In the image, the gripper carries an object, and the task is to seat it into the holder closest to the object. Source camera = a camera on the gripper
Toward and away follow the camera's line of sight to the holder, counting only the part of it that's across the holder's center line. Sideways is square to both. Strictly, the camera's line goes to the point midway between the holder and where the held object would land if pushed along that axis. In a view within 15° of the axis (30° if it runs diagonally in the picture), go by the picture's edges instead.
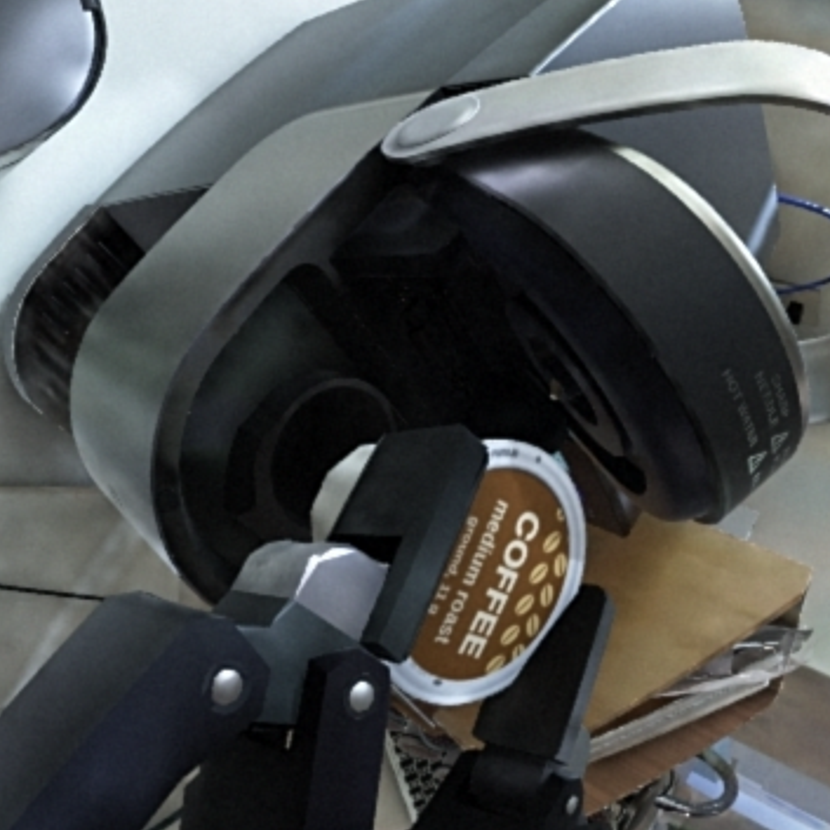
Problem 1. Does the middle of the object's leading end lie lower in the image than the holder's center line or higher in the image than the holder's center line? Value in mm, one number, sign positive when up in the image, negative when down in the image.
-8.3
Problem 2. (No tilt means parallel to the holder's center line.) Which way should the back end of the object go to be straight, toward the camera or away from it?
Away from the camera, by 15°.
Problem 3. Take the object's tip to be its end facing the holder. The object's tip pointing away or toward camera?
away
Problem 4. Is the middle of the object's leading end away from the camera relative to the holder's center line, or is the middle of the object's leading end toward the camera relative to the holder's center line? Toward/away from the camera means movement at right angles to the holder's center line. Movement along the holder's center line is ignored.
Toward
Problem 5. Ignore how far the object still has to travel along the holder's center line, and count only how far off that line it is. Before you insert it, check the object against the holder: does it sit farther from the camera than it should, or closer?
Closer
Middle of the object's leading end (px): [378, 517]
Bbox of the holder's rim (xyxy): [270, 385, 391, 529]
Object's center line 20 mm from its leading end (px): [421, 541]
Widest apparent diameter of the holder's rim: 150 px
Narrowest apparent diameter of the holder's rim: 113 px
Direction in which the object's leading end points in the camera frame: [-0.53, -0.20, 0.82]
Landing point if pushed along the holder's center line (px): [287, 466]
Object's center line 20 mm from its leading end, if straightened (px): [436, 549]
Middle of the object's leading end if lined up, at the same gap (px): [428, 506]
